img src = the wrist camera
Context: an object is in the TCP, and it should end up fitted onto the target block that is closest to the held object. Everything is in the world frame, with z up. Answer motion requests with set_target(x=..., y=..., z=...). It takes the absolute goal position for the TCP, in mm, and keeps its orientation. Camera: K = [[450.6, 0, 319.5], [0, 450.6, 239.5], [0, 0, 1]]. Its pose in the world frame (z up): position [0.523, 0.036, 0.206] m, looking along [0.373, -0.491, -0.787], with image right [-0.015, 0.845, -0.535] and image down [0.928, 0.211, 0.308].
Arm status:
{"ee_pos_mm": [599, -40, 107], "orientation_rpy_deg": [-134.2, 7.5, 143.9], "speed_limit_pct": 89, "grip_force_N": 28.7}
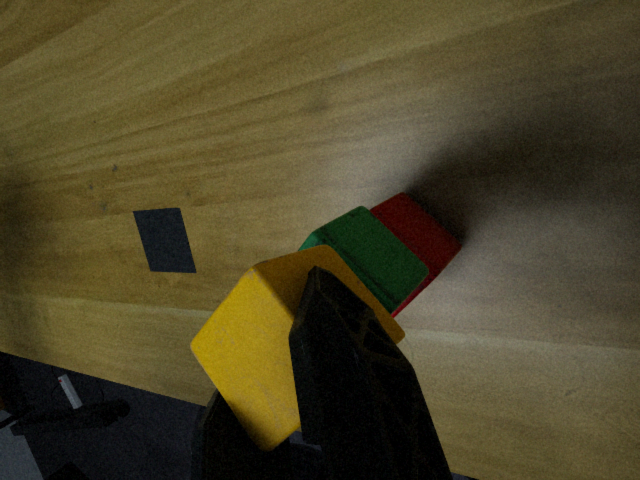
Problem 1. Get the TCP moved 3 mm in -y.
set_target(x=599, y=-43, z=107)
